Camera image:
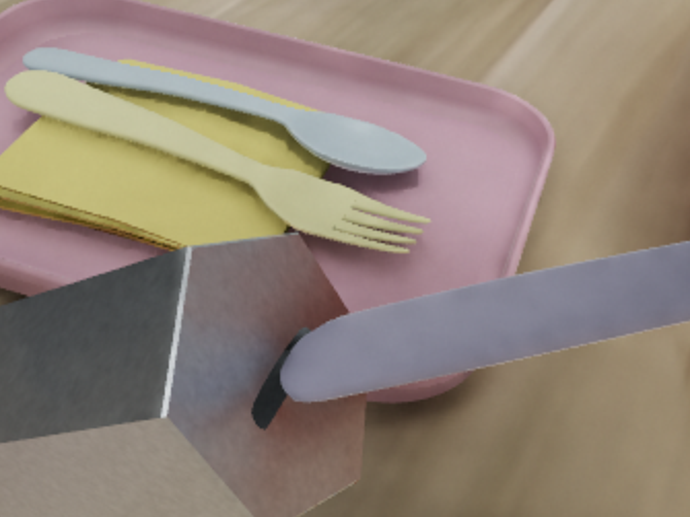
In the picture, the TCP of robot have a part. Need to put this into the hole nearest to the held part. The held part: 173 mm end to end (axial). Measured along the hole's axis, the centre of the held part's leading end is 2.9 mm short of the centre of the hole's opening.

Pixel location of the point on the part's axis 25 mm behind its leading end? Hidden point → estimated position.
[418, 336]
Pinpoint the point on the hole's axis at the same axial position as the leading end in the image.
[297, 371]
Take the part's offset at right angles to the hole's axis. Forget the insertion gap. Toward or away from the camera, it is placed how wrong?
Too much toward the camera
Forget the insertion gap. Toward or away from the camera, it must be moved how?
Away from the camera
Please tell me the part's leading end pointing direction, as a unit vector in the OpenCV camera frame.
[-0.83, 0.15, 0.54]
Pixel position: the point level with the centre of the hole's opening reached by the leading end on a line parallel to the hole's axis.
[276, 363]
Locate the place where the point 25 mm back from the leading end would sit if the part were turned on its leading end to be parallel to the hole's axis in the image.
[418, 336]
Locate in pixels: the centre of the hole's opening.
[284, 374]
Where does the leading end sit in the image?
[289, 361]
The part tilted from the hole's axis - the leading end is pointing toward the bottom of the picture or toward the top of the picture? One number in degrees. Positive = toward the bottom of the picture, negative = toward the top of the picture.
+0.1
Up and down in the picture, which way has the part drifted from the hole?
Up
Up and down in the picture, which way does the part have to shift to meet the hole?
Down
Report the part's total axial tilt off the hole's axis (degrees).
0.2
